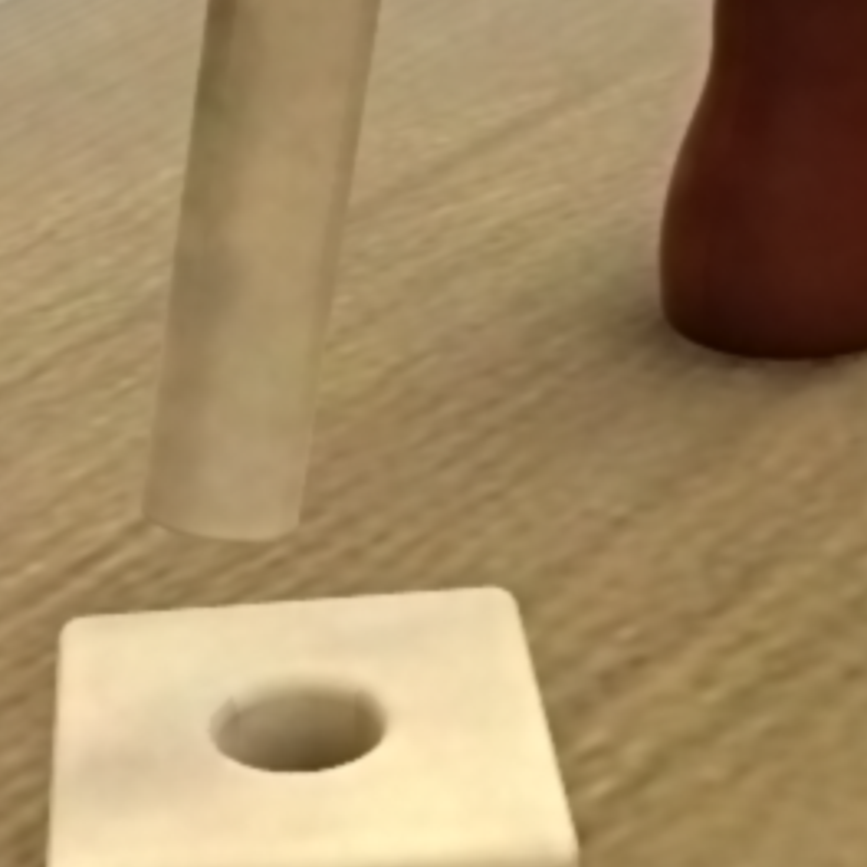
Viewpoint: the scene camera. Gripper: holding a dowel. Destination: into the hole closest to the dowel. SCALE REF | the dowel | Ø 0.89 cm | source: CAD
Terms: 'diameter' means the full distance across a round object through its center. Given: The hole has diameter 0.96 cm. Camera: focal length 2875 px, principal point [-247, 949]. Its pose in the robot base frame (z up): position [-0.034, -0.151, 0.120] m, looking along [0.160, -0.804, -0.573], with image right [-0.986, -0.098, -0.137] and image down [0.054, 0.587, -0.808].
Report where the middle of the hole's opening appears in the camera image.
[297, 719]
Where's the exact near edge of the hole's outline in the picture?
[300, 766]
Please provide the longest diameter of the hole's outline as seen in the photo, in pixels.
176 px
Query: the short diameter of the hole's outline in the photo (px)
91 px
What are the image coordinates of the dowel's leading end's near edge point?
[220, 545]
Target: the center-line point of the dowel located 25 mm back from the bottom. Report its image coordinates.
[284, 66]
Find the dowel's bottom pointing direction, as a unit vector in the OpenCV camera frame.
[-0.07, 0.89, 0.46]
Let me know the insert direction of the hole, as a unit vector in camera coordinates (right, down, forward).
[0.14, 0.81, 0.57]
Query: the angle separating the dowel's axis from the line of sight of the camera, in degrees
72.1°
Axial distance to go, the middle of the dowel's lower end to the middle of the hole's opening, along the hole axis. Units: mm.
13 mm
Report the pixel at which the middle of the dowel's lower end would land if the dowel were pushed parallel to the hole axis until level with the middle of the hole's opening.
[228, 722]
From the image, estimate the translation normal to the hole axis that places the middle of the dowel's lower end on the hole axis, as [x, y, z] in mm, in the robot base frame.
[-4.1, 0.1, 0.0]
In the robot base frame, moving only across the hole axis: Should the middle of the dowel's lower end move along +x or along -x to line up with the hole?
-x
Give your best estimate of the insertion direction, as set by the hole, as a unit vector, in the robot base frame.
[0.00, 0.00, -1.00]
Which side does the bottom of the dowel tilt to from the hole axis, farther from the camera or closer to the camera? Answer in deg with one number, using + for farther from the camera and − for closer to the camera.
-9.6
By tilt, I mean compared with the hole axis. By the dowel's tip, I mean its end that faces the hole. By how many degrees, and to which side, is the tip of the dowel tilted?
10.5° to the left
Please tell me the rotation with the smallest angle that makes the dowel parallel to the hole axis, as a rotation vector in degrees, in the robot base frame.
[-9, 11, 0]
